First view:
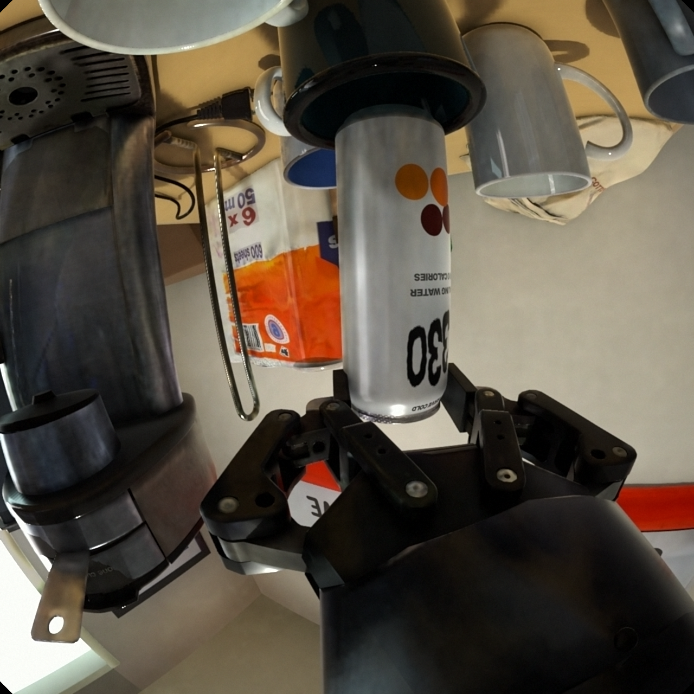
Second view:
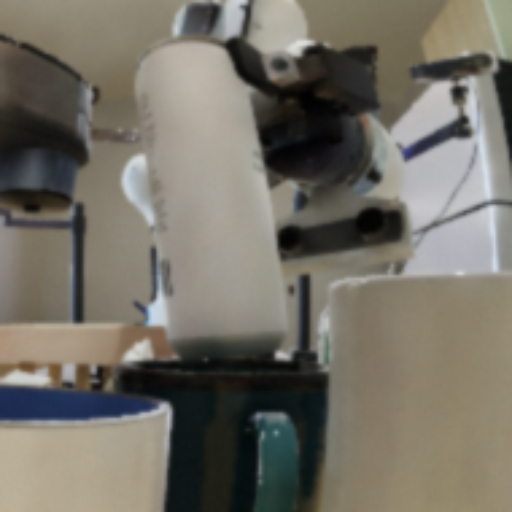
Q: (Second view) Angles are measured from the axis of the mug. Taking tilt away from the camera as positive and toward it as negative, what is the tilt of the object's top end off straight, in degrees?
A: +2°
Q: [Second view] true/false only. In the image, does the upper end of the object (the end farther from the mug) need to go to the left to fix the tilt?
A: false
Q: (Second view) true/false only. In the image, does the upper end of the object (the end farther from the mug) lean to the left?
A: true
